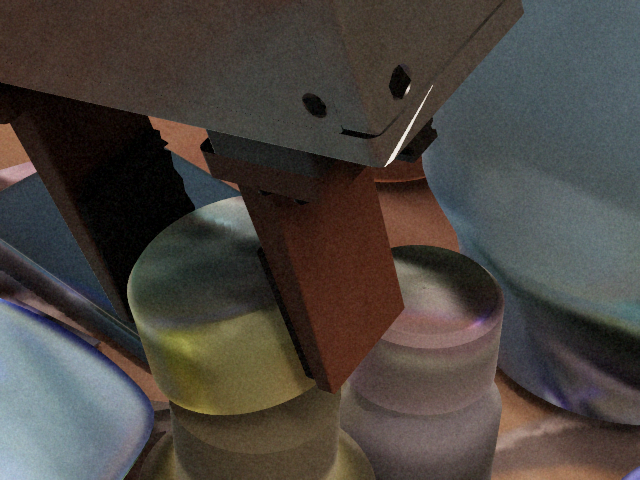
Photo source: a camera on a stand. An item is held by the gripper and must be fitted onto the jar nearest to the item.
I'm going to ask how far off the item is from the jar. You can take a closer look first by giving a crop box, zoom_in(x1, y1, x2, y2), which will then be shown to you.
zoom_in(70, 150, 400, 480)
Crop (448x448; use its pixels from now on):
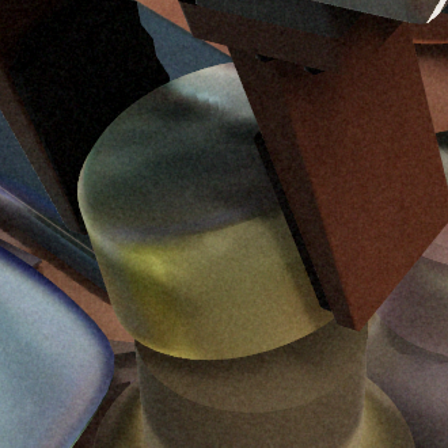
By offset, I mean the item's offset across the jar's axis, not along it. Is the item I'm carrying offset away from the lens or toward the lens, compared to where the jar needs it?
It's offset away from the lens.
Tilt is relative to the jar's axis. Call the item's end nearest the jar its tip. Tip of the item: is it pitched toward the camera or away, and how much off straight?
Toward, 2°
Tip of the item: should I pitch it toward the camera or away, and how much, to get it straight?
Away, 2°
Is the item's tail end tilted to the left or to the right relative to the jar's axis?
left
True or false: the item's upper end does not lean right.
true
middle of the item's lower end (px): (250, 253)
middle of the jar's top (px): (251, 325)
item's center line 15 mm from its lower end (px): (227, 182)
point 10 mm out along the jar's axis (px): (251, 279)
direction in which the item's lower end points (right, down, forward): [0.22, 0.79, 0.58]
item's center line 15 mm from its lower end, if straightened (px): (249, 182)
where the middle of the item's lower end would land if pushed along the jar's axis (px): (251, 289)
